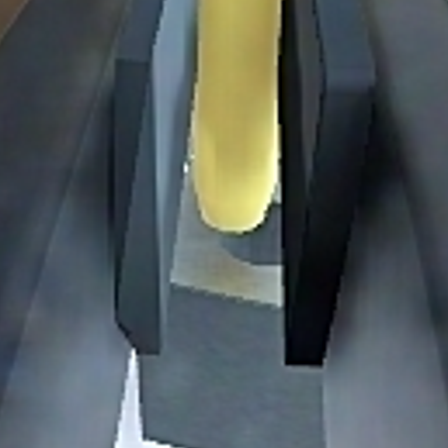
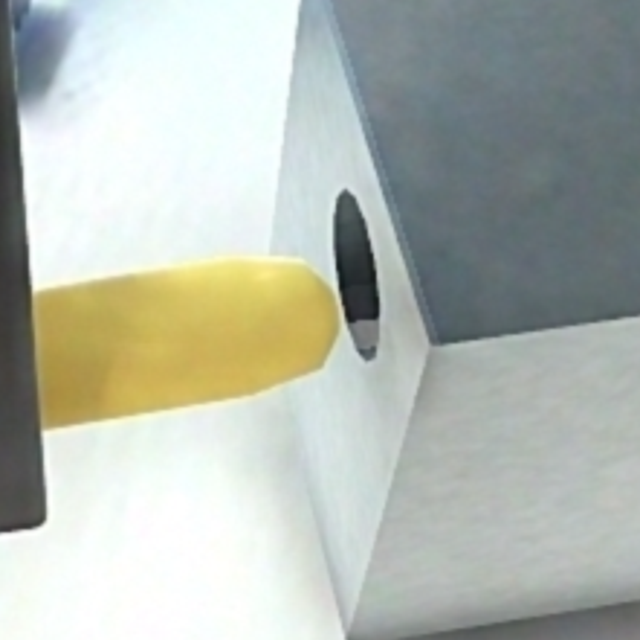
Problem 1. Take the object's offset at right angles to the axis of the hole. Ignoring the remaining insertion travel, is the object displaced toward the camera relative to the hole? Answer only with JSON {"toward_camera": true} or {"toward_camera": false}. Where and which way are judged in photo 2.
{"toward_camera": true}

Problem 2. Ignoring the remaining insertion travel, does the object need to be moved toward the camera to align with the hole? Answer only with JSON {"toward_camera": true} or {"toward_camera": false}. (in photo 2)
{"toward_camera": false}

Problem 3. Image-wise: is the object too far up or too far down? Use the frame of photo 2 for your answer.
Too far down

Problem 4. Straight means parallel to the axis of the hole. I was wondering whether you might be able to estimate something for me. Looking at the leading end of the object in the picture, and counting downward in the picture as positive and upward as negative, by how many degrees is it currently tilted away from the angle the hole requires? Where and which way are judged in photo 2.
-1.6°

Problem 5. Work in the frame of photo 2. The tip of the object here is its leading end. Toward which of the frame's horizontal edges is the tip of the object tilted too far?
Toward the top edge
